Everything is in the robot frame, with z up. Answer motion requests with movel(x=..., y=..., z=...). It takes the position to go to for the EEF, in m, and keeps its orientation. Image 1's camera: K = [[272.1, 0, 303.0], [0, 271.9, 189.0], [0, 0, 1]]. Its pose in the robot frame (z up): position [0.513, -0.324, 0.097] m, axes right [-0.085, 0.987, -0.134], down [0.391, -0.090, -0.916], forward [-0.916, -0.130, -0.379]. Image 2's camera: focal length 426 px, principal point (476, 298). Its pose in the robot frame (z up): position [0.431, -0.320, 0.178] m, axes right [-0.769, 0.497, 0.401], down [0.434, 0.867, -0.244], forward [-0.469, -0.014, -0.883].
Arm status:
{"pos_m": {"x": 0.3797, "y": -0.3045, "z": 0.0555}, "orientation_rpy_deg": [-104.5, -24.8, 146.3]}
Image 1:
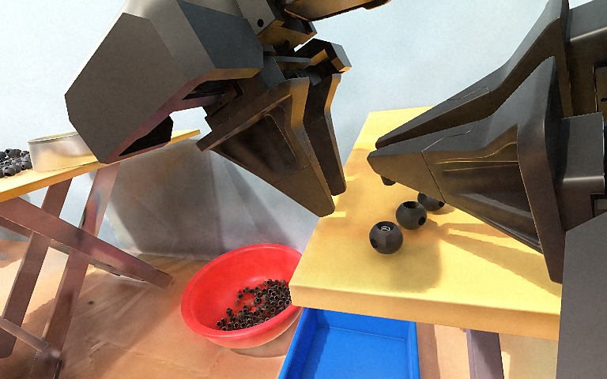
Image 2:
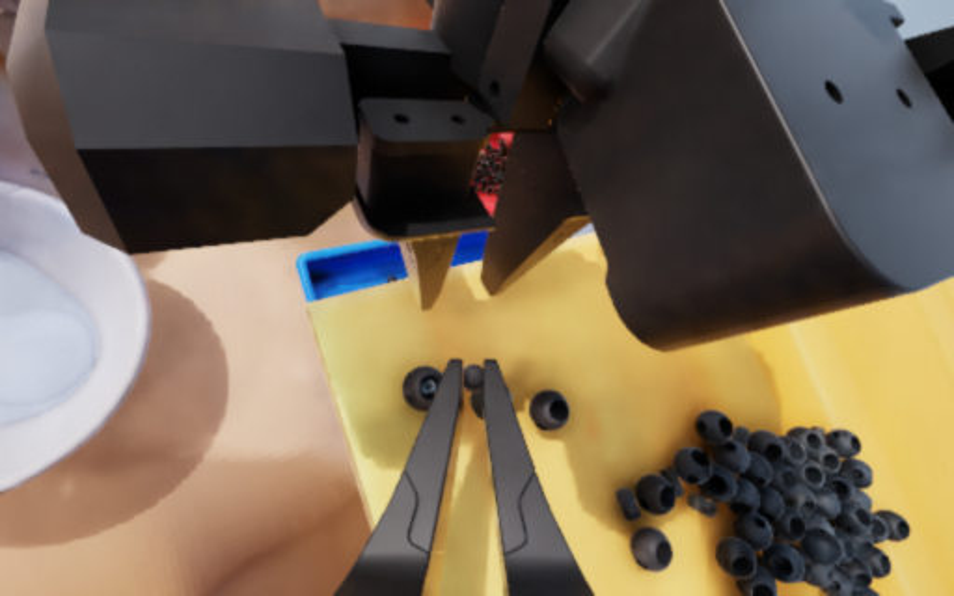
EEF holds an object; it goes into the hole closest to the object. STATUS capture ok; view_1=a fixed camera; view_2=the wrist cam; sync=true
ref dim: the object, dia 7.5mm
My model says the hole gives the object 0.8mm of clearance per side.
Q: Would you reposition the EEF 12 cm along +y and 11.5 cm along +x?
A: movel(x=0.4947, y=-0.1845, z=0.0555)

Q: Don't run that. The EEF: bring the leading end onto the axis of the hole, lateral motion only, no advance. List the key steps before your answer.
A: Now at {"x": 0.3797, "y": -0.3045, "z": 0.0555}
Move by {"x": 0.0075, "y": -0.0042, "z": 0.0000}
x: 0.3797 + 0.0075 = 0.3872
y: -0.3045 - 0.0042 = -0.3087
z: 0.0555 + 0.0000 = 0.0555
Final answer: movel(x=0.3872, y=-0.3087, z=0.0555)

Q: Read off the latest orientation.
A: [-104.5, -24.8, 146.3]
